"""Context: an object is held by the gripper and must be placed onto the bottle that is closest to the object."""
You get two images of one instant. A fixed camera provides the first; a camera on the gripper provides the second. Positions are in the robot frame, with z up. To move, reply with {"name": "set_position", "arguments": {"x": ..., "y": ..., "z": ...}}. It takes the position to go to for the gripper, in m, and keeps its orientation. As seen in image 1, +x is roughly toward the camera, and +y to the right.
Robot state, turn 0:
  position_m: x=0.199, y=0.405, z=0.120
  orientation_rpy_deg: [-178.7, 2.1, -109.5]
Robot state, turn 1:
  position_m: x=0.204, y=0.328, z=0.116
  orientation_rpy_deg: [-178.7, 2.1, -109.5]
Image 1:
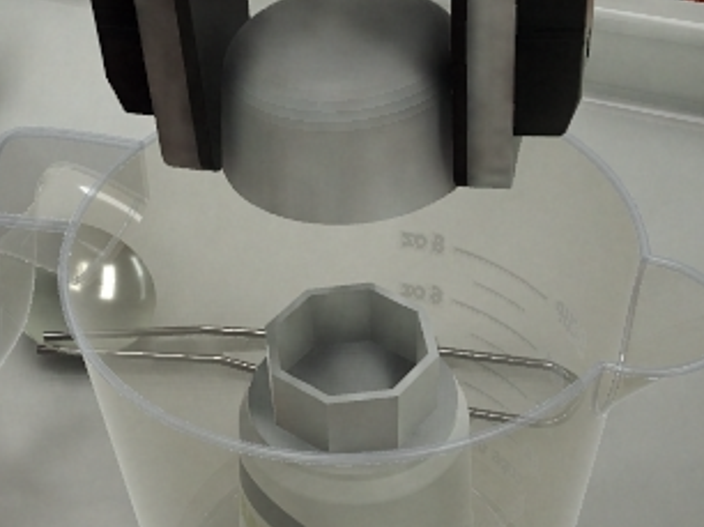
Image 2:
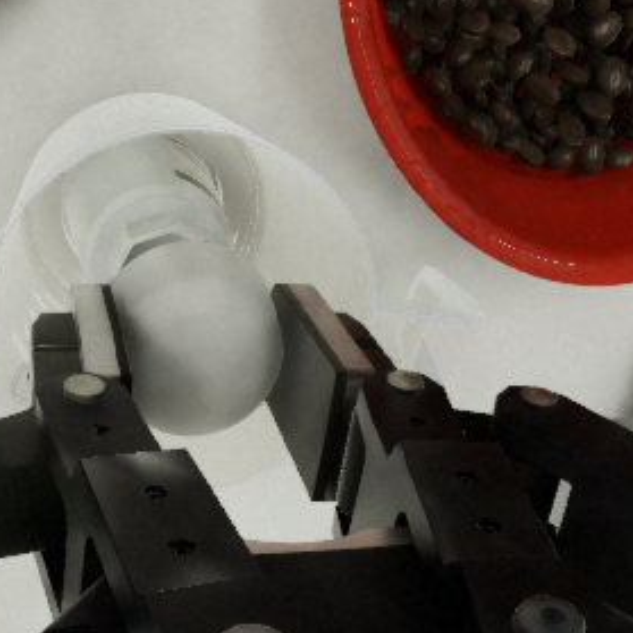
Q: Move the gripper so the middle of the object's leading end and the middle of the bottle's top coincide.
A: {"name": "set_position", "arguments": {"x": 0.197, "y": 0.328, "z": 0.075}}
